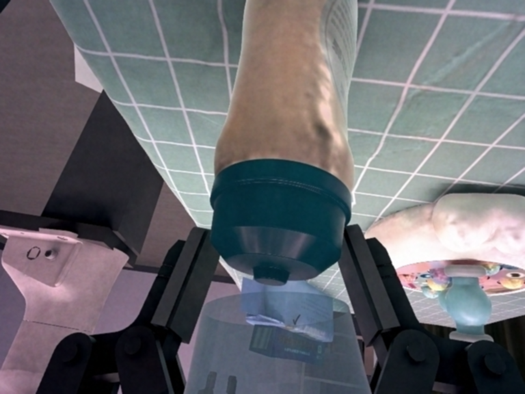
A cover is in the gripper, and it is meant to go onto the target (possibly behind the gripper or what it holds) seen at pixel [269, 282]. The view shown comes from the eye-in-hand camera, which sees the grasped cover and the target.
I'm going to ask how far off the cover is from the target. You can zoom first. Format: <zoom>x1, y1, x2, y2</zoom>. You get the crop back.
<zoom>180, 184, 390, 394</zoom>
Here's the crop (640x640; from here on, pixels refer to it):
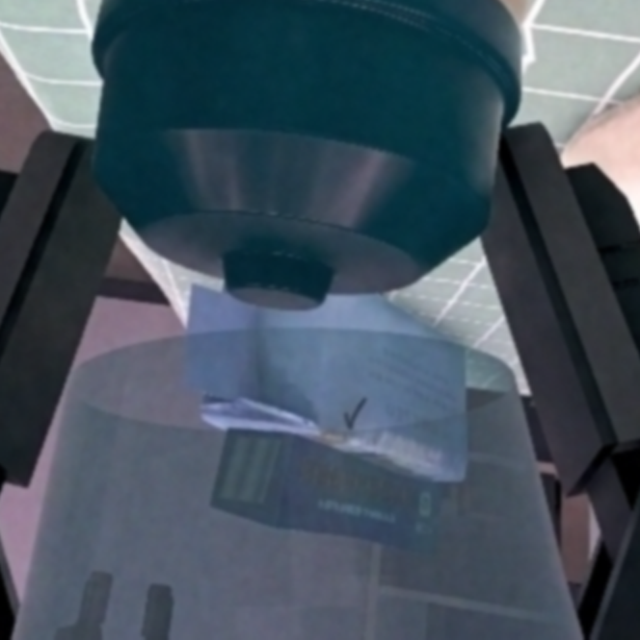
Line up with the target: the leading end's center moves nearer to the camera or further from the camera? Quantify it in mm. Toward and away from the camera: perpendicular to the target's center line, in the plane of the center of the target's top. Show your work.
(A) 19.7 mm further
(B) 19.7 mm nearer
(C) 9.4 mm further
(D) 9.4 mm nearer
Leading end at [289, 389], target at [272, 299]
Gap along the axis ≈ 7.2 mm
Pushed straight on, it lands at [298, 322]
Its miss has a component of 18.7 px further from the camera
Scale that way ≈ 2.0 px/mm
Offset = 18.7 / 2.0 = 9.4 mm
Answer: D
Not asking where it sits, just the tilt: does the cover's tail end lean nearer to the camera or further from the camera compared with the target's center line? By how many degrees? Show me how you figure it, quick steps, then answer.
If it were straight, the cover would be seen about 82° from end-on
It's seen about 78° from end-on
Its tail end leans 82 - 78 = 4° nearer to the camera, so its leading end points further from the camera
Answer: 4° nearer
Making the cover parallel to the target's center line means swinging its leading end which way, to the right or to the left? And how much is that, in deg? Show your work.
Leading end at [289, 389]
20 mm back along its center line: [293, 601]
If it were straight, that would be at [263, 599]
The difference has a component of 30.5 px to the right
At about 10.2 px/mm, that's 30.5 / 10.2 = 3.0 mm
Its tail end leans asin(3.0 / 20) = 9° that way, so its leading end points to the left
Answer: 9° right
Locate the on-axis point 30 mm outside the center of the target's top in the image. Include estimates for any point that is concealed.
[225, 633]
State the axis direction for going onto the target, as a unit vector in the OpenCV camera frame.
[0.15, -0.88, 0.45]
